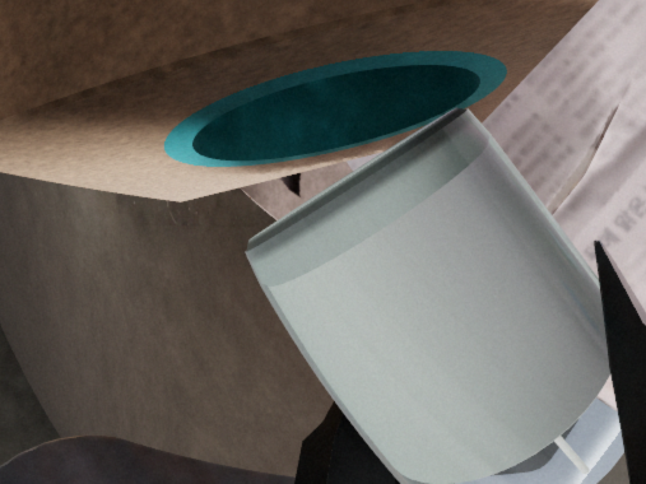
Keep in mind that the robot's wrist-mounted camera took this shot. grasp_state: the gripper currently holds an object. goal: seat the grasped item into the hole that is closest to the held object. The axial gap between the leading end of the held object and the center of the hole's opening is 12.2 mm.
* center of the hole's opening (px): (338, 121)
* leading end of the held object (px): (352, 173)
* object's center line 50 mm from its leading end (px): (484, 363)
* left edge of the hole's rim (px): (200, 155)
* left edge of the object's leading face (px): (244, 242)
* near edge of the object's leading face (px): (358, 171)
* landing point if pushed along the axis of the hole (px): (338, 115)
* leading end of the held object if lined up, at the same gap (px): (351, 176)

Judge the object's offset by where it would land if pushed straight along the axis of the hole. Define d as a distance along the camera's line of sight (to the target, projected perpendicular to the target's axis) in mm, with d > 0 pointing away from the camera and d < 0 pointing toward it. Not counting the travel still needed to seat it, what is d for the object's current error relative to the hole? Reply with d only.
-6.2

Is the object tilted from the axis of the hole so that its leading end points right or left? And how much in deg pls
left, 19°

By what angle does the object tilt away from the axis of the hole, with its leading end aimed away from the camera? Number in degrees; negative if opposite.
-7

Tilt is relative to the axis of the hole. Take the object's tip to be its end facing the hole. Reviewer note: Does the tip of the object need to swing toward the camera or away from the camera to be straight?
The tip needs to swing 7° away from the camera.
